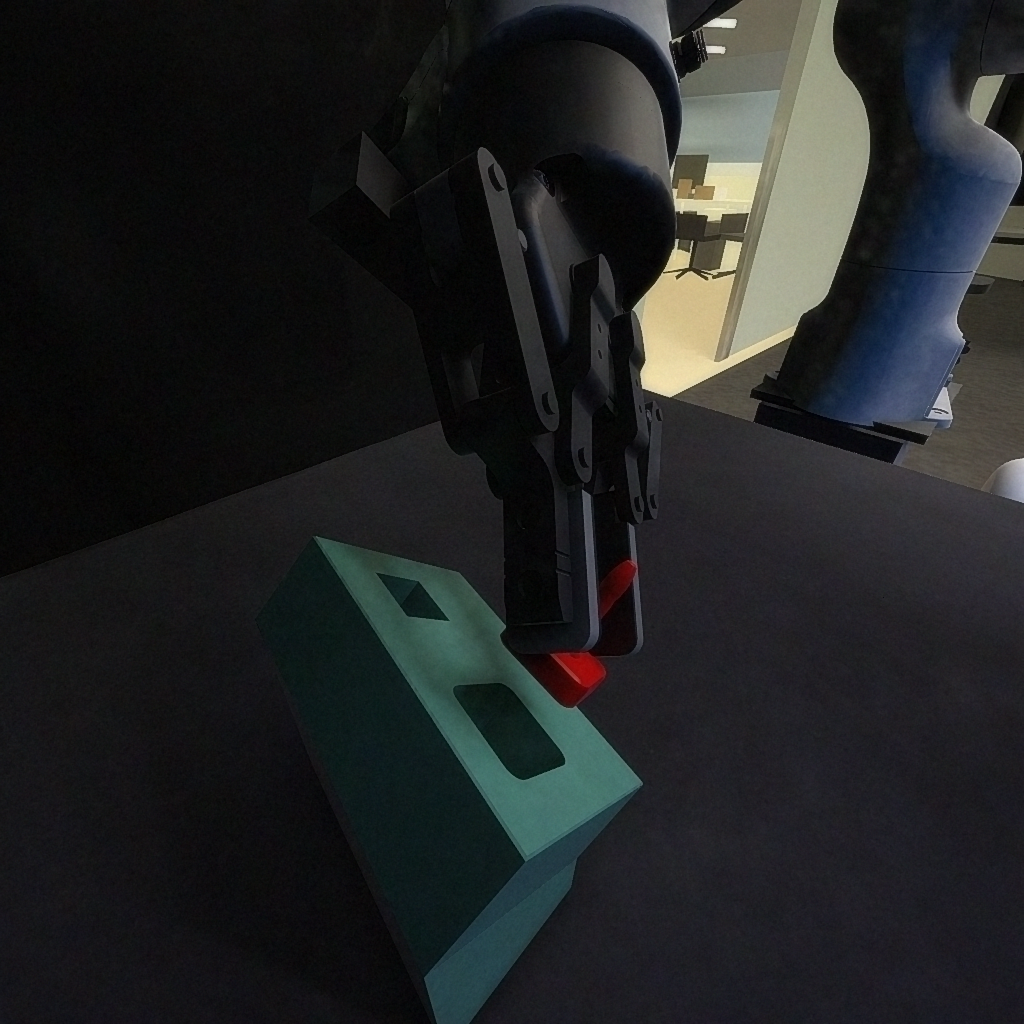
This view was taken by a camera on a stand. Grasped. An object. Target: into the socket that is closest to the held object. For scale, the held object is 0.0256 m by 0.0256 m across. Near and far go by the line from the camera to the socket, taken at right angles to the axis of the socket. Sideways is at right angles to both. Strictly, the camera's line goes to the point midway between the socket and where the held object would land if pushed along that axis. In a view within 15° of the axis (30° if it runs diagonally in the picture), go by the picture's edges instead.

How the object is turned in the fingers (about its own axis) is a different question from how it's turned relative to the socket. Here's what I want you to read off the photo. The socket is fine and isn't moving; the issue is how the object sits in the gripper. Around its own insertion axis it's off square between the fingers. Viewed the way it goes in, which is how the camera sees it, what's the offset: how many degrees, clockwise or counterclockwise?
12 degrees counterclockwise

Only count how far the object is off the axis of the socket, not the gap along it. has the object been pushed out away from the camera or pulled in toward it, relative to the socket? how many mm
pushed out away from the camera, 1.5 mm

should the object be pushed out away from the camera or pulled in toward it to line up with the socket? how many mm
pulled in toward the camera, 1.5 mm

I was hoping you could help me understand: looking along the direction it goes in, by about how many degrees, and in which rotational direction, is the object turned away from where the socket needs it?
11° counterclockwise

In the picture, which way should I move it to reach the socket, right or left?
right
